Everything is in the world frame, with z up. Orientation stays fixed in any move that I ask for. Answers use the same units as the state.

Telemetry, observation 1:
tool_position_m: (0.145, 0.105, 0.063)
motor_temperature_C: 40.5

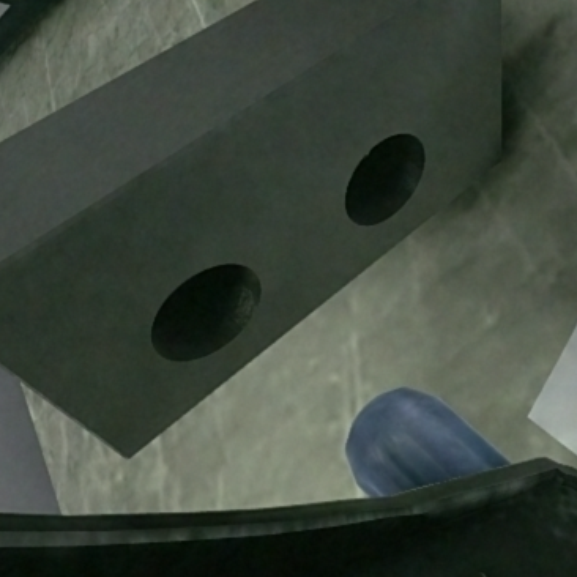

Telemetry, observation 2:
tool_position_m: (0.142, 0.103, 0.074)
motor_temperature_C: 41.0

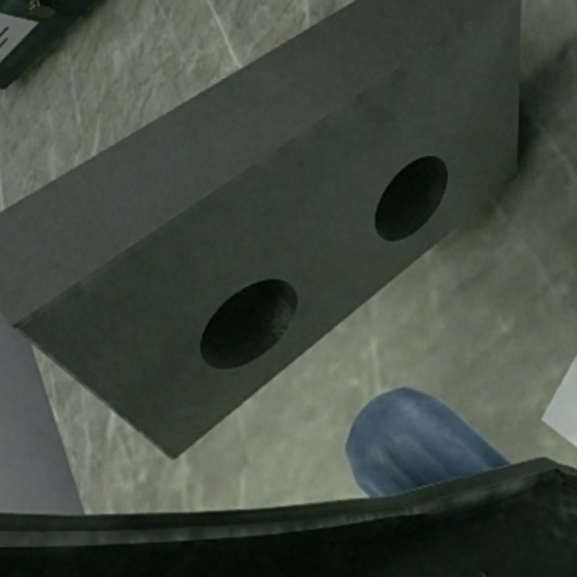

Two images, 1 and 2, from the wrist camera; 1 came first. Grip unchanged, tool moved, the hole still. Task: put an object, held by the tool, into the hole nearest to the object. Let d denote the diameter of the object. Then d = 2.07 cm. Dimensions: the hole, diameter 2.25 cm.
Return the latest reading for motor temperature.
41.0 C
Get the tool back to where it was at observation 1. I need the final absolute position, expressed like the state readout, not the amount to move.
(0.145, 0.105, 0.063)
